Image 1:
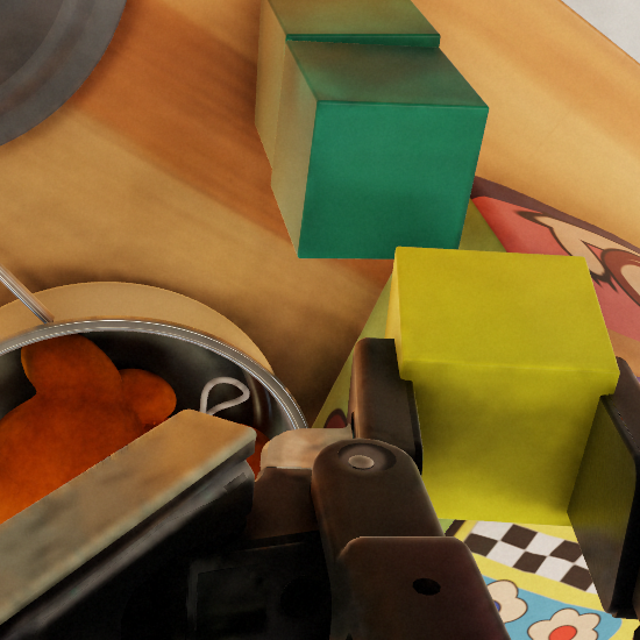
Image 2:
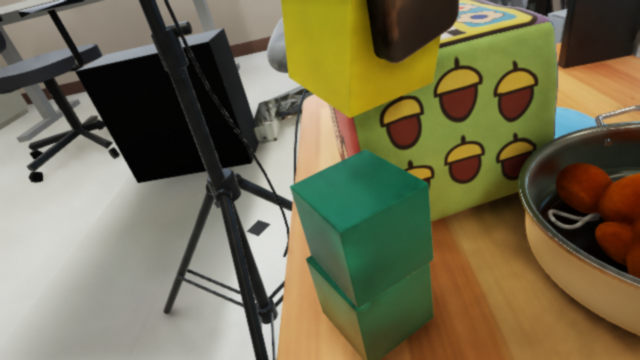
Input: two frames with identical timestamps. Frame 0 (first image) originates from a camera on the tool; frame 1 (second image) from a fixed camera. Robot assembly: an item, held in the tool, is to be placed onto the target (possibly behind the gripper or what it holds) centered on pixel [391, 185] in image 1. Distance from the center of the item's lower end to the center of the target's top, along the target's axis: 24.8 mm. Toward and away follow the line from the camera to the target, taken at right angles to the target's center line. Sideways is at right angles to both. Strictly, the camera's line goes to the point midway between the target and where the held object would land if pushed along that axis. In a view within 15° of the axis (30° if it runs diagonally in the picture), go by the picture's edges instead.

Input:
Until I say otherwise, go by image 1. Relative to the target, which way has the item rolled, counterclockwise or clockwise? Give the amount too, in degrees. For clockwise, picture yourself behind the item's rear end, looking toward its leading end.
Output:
Counterclockwise, 4 deg

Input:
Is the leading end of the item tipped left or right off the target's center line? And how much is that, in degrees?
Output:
Right, 12 deg

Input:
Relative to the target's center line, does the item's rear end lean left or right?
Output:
Left

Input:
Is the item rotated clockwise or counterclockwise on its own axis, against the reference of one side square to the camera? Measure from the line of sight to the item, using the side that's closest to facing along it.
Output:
Clockwise

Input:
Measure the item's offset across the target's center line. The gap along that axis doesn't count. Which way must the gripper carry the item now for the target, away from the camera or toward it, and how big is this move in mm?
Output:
Toward the camera, 16.4 mm.

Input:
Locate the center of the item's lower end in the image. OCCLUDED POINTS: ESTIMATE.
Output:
(476,329)

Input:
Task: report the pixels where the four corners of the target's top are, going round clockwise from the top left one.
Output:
(317,100), (492,106), (457,261), (296,260)

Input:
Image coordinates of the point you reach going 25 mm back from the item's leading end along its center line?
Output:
(491,432)

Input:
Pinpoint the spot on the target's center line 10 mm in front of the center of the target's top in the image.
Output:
(406,212)

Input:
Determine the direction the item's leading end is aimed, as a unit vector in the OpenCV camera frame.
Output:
[0.06, -0.63, 0.77]

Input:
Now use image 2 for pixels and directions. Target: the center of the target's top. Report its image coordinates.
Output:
(354,184)

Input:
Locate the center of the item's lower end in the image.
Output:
(358,79)

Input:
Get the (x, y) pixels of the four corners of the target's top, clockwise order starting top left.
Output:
(288,185), (365,147), (429,182), (339,233)

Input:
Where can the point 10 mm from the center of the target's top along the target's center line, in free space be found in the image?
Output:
(348,154)

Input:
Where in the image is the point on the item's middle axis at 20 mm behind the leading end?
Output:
(361,5)

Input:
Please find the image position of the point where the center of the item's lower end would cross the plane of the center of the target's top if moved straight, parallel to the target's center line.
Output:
(370,154)

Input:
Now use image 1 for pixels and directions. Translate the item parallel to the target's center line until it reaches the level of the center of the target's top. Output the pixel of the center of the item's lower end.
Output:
(433,253)
